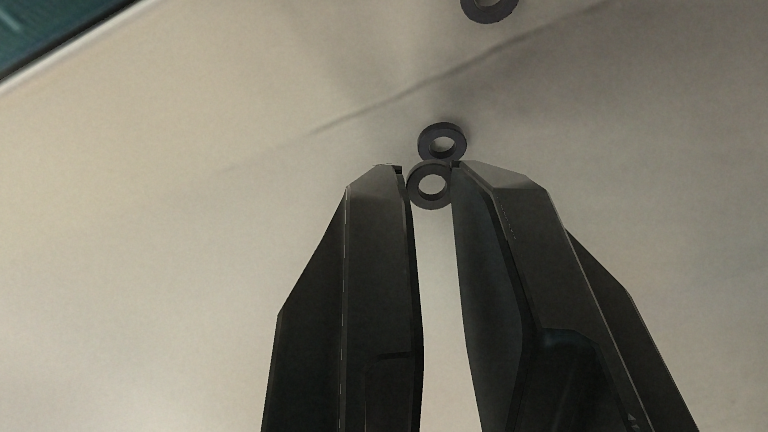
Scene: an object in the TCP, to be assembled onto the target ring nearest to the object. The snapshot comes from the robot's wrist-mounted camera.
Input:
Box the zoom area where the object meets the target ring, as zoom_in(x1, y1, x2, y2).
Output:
zoom_in(380, 100, 510, 230)
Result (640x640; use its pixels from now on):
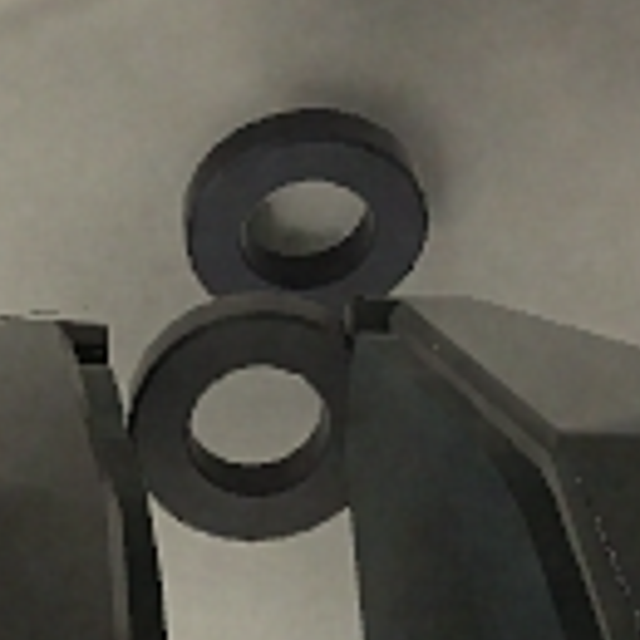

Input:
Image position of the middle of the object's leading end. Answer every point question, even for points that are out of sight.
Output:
(253, 404)

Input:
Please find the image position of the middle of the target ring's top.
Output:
(307, 236)

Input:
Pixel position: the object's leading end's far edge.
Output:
(273, 514)

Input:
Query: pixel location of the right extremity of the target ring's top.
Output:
(429, 215)

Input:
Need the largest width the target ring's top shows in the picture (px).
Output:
246 px

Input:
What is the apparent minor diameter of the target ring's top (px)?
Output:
189 px

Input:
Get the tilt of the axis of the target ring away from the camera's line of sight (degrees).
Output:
39°

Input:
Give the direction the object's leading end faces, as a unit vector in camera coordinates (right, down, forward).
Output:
[-0.02, -0.51, 0.86]

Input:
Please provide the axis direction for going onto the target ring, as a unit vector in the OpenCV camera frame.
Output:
[-0.04, -0.70, 0.71]

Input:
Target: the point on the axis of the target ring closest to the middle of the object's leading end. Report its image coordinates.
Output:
(334, 389)

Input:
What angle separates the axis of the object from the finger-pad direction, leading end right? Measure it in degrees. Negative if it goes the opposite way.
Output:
0

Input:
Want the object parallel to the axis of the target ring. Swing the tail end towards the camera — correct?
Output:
no

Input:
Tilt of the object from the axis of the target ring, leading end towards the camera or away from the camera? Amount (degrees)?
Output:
away, 14°

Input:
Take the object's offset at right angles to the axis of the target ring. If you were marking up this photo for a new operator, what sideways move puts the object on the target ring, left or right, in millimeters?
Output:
Right, 3 mm

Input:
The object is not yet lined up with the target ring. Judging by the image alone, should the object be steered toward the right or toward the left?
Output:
Toward the right
